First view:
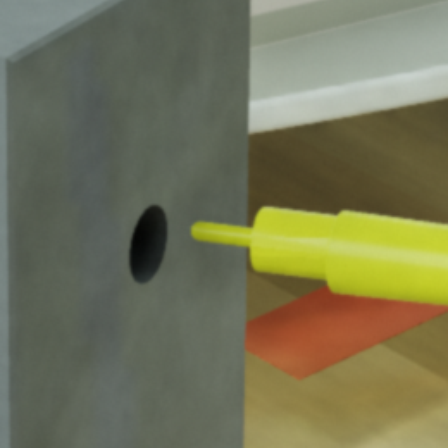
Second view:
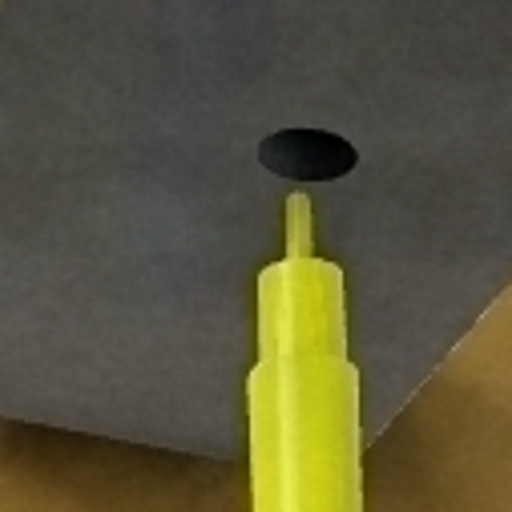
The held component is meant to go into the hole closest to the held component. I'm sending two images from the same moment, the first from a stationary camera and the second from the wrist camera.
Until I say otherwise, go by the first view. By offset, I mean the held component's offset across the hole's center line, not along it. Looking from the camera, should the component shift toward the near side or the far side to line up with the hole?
Far side

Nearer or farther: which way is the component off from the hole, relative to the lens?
Nearer

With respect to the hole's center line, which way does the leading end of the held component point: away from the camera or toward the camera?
Toward

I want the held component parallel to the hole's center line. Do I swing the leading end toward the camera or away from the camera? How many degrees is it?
Away, 6.4°

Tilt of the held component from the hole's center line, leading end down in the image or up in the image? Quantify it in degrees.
Down, 4.1°
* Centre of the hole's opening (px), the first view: (148, 244)
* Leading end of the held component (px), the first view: (191, 230)
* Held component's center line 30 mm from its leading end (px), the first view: (410, 257)
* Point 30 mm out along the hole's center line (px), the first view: (354, 286)
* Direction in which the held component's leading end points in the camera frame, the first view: [-0.96, -0.11, 0.27]
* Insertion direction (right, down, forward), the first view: [-0.91, -0.17, 0.38]
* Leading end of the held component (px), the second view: (297, 193)
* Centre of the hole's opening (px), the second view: (306, 155)
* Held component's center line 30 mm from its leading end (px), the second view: (306, 464)
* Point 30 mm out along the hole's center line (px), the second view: (276, 413)
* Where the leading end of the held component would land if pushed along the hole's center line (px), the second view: (304, 134)
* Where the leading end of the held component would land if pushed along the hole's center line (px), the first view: (143, 220)
